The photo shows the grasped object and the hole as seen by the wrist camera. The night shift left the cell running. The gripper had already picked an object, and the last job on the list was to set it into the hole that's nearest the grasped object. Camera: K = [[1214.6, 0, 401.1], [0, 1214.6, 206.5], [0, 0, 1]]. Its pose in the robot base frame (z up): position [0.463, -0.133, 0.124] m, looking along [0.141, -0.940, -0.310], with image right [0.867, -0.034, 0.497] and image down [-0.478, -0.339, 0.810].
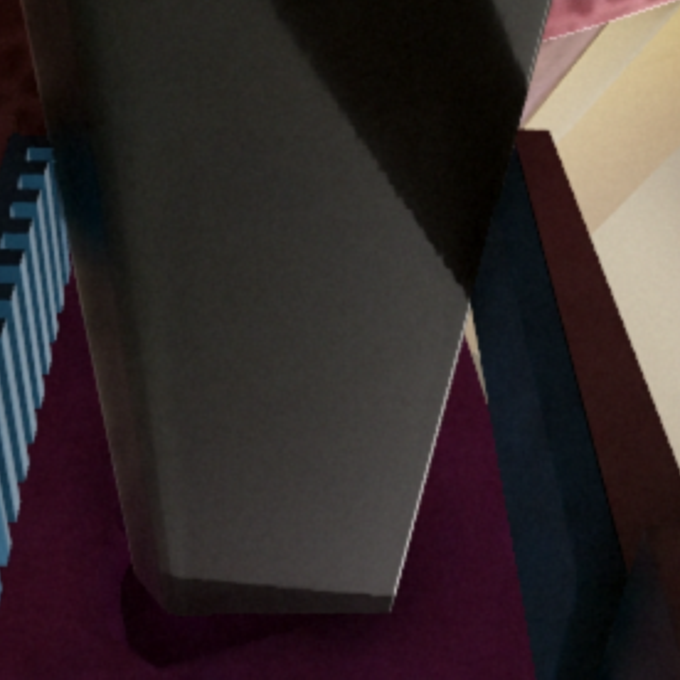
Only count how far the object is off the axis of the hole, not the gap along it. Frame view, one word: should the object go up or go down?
down

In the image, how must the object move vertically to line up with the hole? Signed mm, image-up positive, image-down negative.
-2.5 mm

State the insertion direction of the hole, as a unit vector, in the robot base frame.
[-0.16, -0.99, 0.00]

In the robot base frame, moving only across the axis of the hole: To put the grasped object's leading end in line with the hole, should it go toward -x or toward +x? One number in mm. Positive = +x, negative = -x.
-5.7

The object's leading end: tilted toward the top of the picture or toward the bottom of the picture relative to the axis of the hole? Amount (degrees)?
down, 13.2 degrees

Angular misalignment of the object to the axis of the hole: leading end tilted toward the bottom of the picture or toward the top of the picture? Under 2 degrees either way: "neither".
down

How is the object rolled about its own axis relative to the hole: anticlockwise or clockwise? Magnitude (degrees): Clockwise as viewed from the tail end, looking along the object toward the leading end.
clockwise, 15.1 degrees

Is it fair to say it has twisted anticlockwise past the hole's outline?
No

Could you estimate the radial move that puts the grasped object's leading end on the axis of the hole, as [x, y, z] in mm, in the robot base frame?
[-5.7, 0.9, -0.5]

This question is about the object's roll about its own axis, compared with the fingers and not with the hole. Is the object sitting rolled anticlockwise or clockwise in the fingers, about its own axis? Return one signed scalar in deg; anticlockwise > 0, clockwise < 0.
-0.2
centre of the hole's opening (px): (229, 566)
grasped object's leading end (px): (262, 542)
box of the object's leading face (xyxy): [134, 475, 391, 615]
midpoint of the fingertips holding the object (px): (267, 200)
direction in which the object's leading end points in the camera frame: [-0.10, 0.61, 0.79]
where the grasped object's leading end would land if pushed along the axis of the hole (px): (262, 551)
